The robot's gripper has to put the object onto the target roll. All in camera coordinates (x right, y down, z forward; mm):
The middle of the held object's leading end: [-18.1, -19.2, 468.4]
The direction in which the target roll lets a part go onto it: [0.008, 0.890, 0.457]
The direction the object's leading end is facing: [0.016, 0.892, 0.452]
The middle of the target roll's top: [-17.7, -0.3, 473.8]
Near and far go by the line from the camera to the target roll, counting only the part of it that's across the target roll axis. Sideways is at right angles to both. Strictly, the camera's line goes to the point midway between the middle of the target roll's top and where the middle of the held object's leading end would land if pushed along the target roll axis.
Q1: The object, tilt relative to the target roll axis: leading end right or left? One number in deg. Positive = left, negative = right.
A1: 0

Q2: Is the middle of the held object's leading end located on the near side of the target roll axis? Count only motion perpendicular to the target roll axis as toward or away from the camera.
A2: No

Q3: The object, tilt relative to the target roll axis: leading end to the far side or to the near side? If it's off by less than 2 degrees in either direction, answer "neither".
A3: neither
